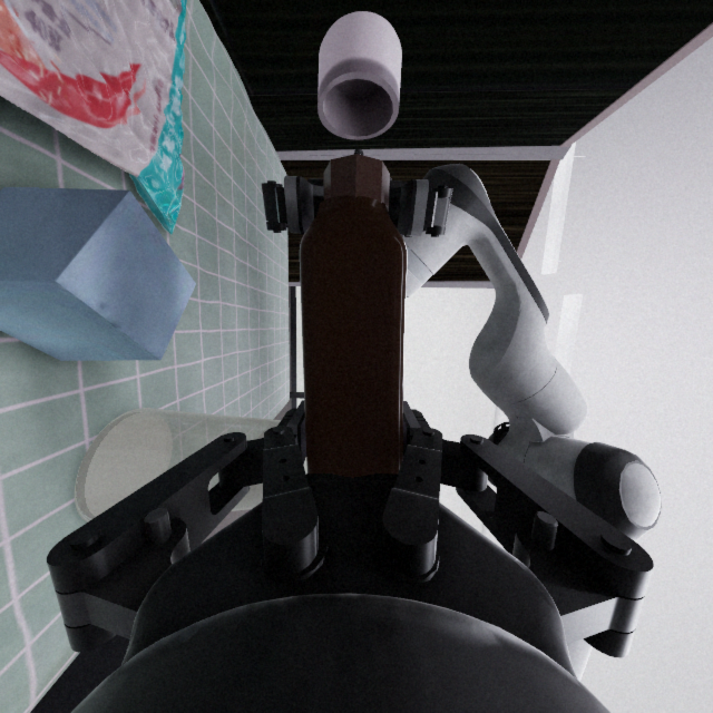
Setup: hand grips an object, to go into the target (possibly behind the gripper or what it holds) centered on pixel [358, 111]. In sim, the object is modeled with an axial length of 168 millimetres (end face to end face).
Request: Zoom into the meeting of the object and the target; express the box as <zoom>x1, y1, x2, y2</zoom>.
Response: <zoom>130, 0, 570, 440</zoom>
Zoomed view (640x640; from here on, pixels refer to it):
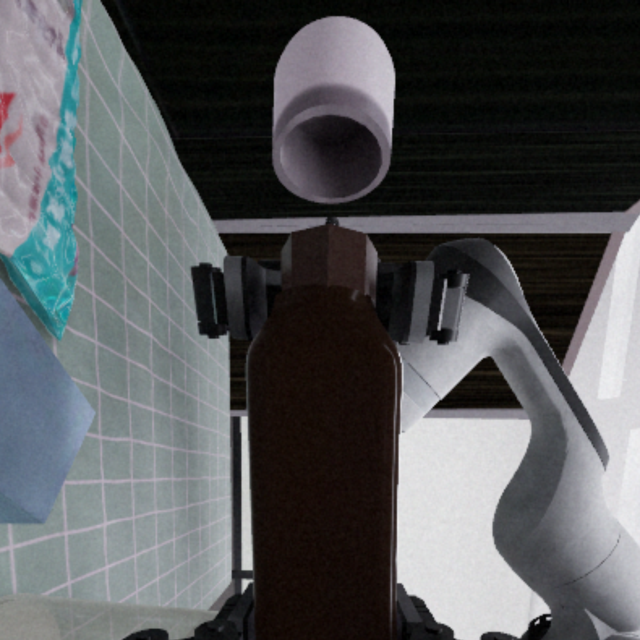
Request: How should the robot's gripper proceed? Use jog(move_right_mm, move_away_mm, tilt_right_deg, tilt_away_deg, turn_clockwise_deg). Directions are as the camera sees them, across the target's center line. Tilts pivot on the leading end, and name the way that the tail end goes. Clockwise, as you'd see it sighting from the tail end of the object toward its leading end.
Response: jog(0.1, 3.4, -1, -3, 0)
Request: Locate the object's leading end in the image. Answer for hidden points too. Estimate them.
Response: (329, 251)
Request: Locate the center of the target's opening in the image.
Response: (331, 161)
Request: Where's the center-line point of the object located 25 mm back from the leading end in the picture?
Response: (328, 336)
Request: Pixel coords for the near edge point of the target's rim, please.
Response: (332, 114)
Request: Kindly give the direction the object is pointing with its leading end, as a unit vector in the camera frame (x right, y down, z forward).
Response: [0.01, -0.98, -0.19]
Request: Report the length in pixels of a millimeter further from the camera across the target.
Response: 2.6
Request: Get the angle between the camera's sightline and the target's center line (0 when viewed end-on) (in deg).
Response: 54
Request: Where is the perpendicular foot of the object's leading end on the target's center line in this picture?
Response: (329, 257)
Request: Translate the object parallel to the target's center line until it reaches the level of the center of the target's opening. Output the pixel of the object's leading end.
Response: (331, 152)
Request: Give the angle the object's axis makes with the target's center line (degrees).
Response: 3
